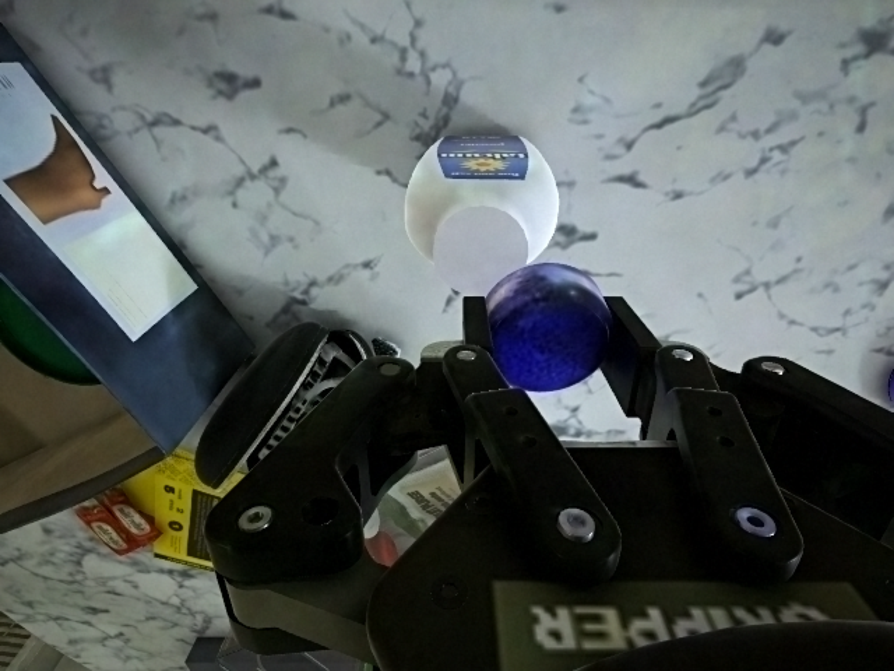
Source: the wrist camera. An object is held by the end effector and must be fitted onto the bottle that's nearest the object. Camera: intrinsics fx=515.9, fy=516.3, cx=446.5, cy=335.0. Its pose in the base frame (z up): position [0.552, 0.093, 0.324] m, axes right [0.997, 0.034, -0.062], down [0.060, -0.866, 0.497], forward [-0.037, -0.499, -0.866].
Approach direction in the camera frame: [0.06, -0.50, 0.87]
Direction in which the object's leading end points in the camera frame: [-0.01, -0.59, 0.81]
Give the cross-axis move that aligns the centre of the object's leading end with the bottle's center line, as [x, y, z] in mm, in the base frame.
[-20.2, 6.8, 0.0]
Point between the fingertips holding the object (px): [539, 321]
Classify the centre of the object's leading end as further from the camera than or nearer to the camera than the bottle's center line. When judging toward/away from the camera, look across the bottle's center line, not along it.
Further
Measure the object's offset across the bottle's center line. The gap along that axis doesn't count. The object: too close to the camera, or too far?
Too far
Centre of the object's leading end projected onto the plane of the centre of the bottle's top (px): [531, 272]
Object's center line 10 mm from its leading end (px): [545, 335]
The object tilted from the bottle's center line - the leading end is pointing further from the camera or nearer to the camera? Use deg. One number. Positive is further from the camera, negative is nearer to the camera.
-7.0
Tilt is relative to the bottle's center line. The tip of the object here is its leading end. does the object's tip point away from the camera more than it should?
no
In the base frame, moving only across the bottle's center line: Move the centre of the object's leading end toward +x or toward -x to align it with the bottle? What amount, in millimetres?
20.2 mm -x
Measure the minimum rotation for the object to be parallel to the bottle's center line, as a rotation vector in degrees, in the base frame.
[-6, -4, 0]
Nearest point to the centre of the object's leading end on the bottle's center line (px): [479, 294]
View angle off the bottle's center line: 20.8°
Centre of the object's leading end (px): [540, 316]
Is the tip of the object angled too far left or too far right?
Too far left
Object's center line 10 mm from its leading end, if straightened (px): [544, 332]
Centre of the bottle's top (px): [480, 253]
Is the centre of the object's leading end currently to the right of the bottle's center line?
Yes
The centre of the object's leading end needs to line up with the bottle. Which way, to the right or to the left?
Left
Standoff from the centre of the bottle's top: 36.4 mm
